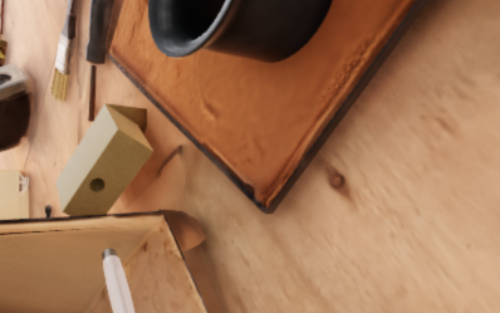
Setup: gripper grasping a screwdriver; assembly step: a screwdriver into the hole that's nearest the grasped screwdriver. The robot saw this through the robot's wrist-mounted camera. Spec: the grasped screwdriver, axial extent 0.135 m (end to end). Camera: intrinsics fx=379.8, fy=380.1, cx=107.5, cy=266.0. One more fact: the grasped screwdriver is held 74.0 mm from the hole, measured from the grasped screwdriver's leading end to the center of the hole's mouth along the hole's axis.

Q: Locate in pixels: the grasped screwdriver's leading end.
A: (109, 253)

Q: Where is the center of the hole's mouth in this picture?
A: (97, 185)

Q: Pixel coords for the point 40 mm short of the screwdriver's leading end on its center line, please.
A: (122, 304)

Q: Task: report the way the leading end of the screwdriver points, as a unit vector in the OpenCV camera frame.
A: [-0.16, -0.65, 0.74]

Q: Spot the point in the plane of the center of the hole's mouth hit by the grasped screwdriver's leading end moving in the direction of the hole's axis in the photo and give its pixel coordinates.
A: (89, 187)

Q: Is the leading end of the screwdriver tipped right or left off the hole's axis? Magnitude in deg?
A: right, 2 deg
